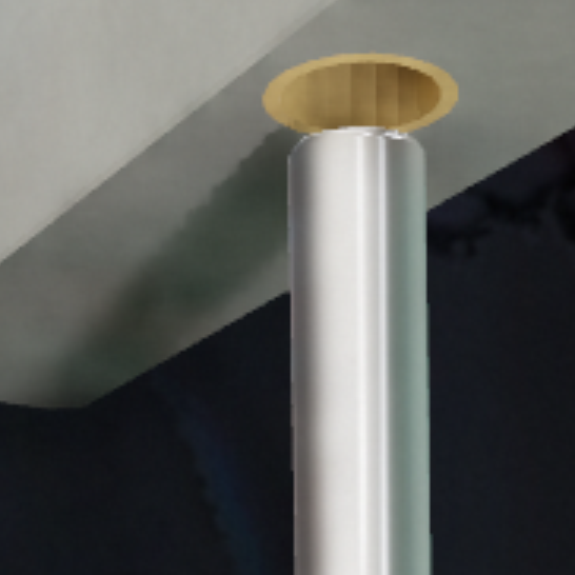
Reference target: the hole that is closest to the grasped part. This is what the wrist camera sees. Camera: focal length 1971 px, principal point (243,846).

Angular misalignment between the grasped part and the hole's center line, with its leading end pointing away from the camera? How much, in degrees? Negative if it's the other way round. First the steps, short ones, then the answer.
Leading end at (356,143)
20 mm back along its center line: (360,422)
If it were straight, that would be at (359,415)
The difference has a component of 9.2 px farther from the camera
At about 3.77 px/mm, that's 9.2 / 3.77 = 2.4 mm
Its rear end leans asin(2.4 / 20) = 7° that way, so its leading end points closer to the camera
So: -7
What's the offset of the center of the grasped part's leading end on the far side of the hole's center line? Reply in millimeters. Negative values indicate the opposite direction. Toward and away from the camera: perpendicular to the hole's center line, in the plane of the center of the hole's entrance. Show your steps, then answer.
Leading end at (356,143), hole at (360,98)
Gap along the axis ≈ 1.8 mm
Pushed straight in, it lands at (355,118)
Its miss has a component of 20.5 px farther from the camera
Scale that way ≈ 6.0 px/mm
Offset = 20.5 / 6.0 = 3.4 mm
So: 3.4
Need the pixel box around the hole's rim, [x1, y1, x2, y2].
[280, 62, 440, 131]
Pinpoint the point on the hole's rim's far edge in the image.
(360,132)
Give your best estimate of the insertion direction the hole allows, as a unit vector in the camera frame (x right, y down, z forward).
[-0.01, -1.00, 0.06]
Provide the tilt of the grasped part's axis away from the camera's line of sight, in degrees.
74°
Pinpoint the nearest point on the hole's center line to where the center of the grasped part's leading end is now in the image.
(360,123)
